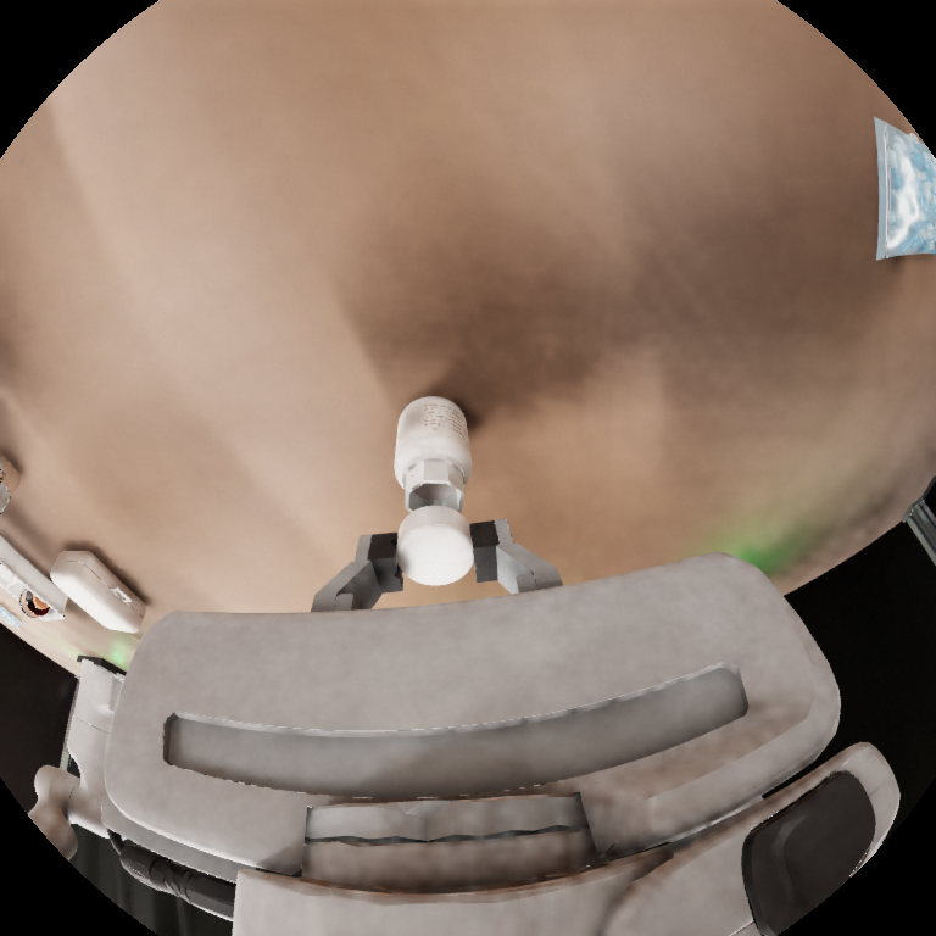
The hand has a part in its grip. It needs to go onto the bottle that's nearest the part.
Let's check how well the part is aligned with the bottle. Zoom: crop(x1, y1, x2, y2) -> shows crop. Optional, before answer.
crop(370, 460, 510, 600)
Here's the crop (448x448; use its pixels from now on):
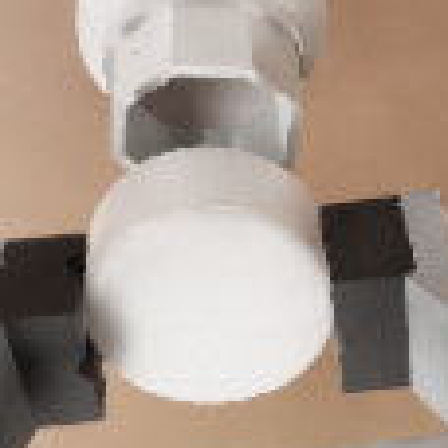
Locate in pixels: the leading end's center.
(208, 244)
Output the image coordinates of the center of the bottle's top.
(205, 135)
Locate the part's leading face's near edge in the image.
(205, 145)
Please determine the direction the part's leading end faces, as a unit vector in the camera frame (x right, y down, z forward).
[-0.08, -0.44, 0.90]
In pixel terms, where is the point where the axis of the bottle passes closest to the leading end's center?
(207, 175)
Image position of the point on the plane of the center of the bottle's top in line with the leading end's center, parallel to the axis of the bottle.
(206, 205)
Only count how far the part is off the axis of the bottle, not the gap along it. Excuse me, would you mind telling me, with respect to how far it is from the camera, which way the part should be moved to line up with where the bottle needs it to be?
Nearer the camera
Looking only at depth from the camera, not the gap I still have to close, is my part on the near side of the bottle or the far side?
It's on the far side.
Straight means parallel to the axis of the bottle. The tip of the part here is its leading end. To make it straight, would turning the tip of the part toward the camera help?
Yes
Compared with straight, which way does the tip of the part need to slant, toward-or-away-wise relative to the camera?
Toward the camera
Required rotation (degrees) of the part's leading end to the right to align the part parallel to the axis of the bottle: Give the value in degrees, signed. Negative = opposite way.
-1
